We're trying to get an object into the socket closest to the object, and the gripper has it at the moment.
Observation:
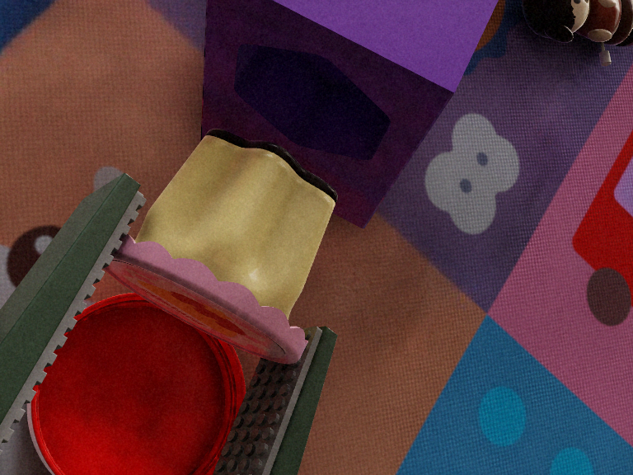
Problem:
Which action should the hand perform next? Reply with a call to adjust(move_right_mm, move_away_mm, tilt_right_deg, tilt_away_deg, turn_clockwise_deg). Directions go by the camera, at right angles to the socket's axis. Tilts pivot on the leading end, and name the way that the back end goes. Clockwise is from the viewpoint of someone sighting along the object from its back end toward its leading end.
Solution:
adjust(-0.2, 0.7, 0, -4, 0)
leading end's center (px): x=272, y=172
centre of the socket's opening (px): x=308, y=105
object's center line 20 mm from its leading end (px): x=237, y=235
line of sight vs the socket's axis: 61.1 degrees
